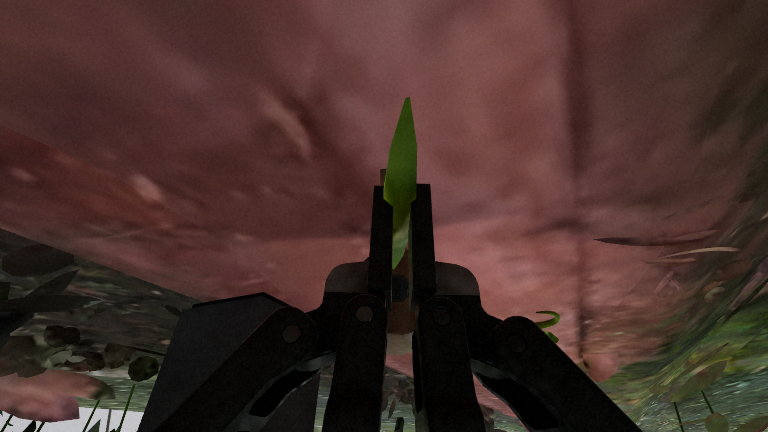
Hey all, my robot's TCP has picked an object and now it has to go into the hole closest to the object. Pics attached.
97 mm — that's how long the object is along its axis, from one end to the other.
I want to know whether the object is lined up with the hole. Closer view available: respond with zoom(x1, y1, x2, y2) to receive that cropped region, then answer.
zoom(340, 220, 440, 320)
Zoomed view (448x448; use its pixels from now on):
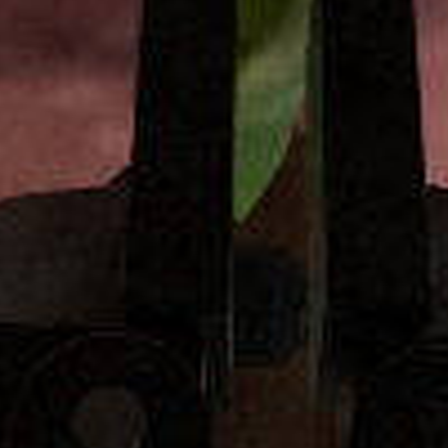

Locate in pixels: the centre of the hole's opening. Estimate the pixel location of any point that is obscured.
(251, 303)

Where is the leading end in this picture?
(240, 217)

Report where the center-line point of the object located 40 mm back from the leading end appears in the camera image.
(255, 22)

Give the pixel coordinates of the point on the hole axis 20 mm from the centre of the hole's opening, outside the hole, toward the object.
(256, 222)

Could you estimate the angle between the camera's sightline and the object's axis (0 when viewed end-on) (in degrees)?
24°

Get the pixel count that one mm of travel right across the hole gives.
9.4

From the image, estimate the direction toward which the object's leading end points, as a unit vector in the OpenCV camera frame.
[-0.01, 0.54, 0.84]

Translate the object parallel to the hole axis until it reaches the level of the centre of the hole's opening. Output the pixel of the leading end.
(239, 232)

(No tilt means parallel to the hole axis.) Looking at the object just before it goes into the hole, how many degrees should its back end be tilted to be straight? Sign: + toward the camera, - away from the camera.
-2°

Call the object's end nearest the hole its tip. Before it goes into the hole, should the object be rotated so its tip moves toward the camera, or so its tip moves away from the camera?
It should be rotated so its tip moves toward the camera.

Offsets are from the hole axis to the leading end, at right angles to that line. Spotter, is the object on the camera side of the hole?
No

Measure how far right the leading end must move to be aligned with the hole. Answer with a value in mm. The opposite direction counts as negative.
+1.7

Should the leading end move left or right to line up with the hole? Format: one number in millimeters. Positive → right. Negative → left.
+1.7
